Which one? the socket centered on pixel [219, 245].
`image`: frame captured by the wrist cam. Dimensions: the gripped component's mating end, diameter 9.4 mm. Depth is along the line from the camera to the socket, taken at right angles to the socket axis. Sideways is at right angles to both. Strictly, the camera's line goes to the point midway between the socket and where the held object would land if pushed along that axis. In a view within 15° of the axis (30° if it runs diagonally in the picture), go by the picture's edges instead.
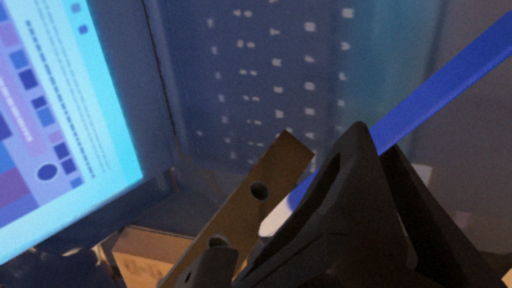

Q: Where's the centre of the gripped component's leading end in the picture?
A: (260, 234)

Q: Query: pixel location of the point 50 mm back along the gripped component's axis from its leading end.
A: (317, 188)

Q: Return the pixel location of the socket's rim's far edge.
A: (226, 239)

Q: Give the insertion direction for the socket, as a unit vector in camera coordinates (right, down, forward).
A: [-0.45, 0.54, 0.71]

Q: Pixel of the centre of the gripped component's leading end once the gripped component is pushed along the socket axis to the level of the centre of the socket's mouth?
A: (258, 235)

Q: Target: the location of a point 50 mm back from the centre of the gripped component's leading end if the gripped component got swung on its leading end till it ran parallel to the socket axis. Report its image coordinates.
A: (316, 183)

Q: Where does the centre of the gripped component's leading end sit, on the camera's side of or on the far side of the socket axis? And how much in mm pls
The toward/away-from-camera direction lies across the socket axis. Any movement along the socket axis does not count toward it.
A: Far side, 20.6 mm

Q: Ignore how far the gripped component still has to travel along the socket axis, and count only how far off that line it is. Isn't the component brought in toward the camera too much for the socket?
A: No

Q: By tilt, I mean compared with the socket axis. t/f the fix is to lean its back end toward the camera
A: false

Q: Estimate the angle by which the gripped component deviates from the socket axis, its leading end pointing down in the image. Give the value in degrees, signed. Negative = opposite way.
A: -2
